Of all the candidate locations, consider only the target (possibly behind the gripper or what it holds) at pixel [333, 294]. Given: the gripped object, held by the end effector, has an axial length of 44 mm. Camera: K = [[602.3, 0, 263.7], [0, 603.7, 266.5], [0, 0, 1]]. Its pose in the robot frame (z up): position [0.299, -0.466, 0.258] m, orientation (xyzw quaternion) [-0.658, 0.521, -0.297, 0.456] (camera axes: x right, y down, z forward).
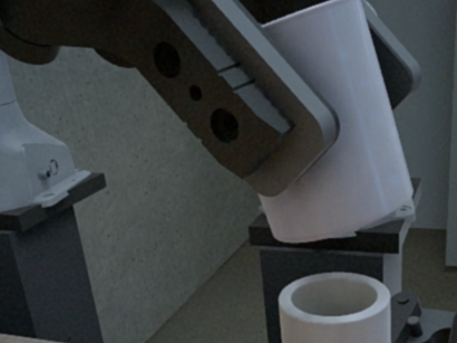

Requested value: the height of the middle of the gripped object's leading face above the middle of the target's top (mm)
19.1
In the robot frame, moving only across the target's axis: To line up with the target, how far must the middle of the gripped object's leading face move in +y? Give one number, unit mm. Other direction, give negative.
1.7
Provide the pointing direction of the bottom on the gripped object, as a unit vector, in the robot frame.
[-0.02, -0.27, -0.96]
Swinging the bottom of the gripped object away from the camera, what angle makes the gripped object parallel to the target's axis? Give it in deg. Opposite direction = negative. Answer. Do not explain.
4.1
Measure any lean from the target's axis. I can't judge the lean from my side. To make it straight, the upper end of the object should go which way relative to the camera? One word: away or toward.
toward
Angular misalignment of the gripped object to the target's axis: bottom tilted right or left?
Right
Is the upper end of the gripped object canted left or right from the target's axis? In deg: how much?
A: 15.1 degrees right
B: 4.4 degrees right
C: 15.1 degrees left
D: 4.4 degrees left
C
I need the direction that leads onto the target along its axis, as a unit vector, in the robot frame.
[0.00, 0.00, -1.00]
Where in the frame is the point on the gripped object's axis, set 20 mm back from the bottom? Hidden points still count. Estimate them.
(315, 130)
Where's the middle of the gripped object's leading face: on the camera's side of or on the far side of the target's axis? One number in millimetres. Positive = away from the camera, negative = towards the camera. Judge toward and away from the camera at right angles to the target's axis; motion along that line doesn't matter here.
4.7
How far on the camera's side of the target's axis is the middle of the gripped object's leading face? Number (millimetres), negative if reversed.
-4.7
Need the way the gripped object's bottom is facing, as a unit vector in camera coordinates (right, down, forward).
[0.33, 0.89, 0.30]
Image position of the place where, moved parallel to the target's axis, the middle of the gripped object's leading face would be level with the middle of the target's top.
(344, 286)
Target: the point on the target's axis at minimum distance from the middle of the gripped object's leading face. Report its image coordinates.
(330, 220)
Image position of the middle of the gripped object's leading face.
(342, 213)
